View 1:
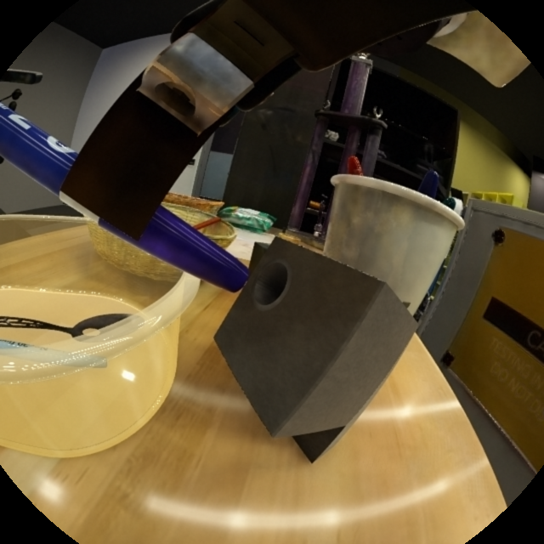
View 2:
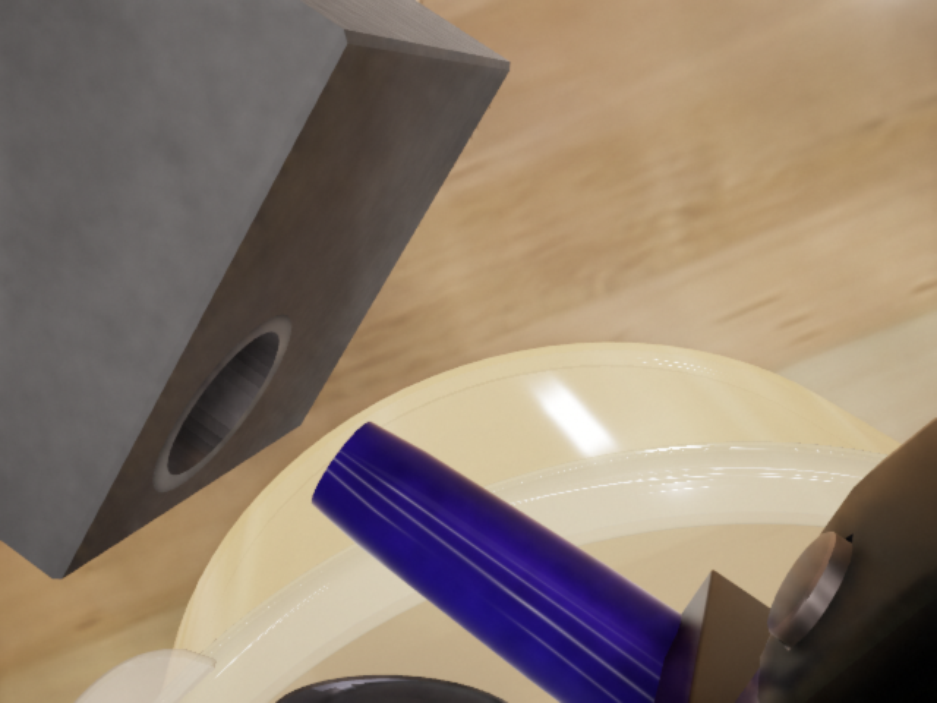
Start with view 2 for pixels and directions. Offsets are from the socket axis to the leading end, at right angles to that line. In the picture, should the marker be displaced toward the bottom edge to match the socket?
Yes

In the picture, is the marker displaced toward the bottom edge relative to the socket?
No

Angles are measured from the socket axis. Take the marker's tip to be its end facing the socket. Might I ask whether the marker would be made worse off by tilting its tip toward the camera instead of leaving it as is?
No

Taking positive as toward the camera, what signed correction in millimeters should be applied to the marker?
+3.2 mm

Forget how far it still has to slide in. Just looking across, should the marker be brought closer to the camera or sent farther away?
closer

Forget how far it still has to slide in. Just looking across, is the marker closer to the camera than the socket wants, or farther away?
farther away
